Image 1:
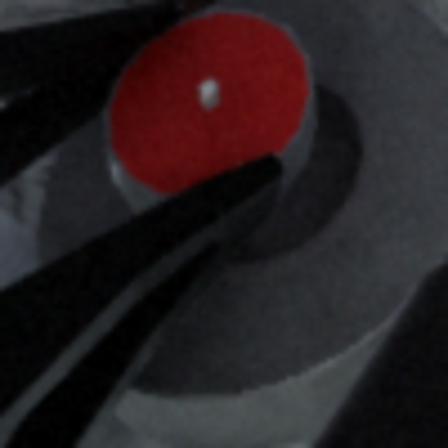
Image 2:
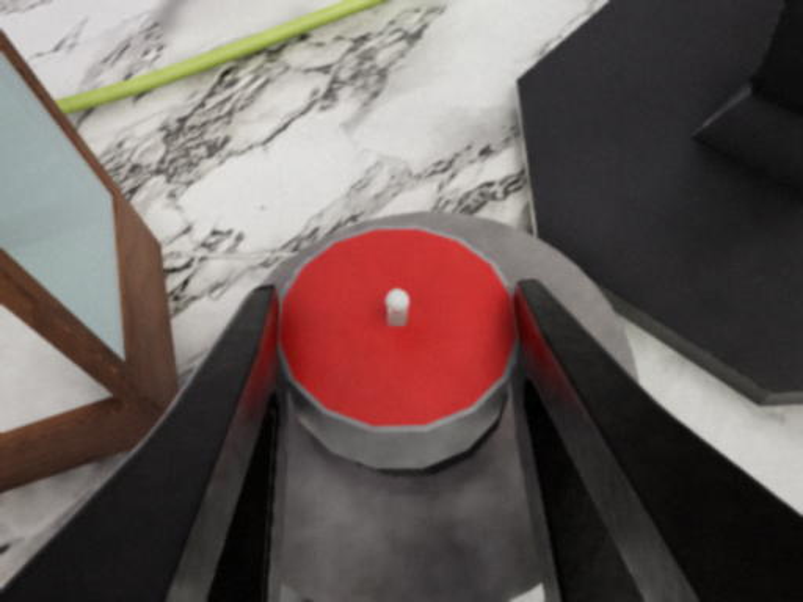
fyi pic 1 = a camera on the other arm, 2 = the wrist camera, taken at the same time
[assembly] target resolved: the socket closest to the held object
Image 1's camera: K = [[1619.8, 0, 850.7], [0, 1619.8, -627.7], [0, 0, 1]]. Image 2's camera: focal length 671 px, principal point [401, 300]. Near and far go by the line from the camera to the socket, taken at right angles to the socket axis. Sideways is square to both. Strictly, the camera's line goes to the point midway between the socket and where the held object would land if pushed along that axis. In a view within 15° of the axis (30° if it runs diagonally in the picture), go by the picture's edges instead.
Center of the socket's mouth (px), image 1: [266, 167]
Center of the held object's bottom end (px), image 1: [216, 133]
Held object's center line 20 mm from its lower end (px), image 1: [207, 86]
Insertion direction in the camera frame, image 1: [-0.03, 0.81, 0.59]
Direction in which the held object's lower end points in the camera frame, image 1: [-0.16, 0.76, 0.63]
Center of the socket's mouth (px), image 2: [411, 381]
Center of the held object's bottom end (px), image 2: [398, 362]
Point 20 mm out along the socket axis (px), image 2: [397, 334]
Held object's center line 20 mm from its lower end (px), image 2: [397, 295]
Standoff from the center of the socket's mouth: 22.0 mm
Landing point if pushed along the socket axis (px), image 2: [413, 411]
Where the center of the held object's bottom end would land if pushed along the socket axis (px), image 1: [237, 189]

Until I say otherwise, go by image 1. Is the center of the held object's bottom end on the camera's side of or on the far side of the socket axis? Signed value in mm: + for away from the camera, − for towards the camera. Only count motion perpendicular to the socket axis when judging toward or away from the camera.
-1.5

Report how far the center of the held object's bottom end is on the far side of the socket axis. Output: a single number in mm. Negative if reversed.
-1.5

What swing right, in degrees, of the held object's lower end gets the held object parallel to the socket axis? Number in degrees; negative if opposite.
4

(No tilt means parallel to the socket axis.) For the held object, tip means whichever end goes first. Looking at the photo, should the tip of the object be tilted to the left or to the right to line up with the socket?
To the right.

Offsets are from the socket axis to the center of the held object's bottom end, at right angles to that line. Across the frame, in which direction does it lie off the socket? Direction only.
left

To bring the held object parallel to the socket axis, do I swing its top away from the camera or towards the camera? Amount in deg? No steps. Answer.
Away, 7°

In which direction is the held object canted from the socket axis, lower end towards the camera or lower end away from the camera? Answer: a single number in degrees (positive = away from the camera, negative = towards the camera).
7
